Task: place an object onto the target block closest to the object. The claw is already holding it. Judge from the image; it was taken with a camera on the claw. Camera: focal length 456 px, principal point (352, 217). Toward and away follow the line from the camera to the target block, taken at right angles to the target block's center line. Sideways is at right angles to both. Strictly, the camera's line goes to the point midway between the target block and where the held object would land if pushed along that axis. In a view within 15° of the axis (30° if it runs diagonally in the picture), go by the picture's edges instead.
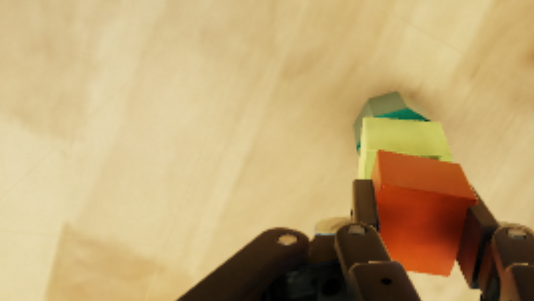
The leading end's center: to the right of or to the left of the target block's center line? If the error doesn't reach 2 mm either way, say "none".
none
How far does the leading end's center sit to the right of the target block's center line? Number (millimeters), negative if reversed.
0
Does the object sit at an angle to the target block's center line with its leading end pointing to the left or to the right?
Right
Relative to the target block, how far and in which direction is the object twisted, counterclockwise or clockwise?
It's twisted 7° clockwise.
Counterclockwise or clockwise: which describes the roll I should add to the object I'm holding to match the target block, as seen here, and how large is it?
Counterclockwise, 7°.
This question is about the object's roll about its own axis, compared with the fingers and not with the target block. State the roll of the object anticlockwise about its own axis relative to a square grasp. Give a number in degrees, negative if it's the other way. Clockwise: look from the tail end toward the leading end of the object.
-9
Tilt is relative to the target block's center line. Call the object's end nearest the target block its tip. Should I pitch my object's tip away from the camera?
Yes.
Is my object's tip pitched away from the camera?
No.
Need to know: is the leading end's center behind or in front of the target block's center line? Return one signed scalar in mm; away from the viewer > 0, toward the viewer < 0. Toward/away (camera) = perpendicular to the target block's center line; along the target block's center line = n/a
0
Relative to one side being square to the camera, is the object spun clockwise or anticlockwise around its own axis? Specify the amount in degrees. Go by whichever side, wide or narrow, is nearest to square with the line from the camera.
Clockwise, 29 deg
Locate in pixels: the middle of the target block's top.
(405, 186)
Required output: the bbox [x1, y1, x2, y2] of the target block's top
[359, 149, 454, 220]
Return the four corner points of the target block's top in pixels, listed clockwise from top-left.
(366, 149), (454, 155), (441, 220), (359, 215)
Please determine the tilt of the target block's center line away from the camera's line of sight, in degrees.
24 deg
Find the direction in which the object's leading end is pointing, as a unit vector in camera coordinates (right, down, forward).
[-0.03, -0.54, 0.84]
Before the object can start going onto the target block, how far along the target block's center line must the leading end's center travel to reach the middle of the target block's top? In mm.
6 mm
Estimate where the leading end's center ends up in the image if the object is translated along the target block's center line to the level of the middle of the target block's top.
(406, 186)
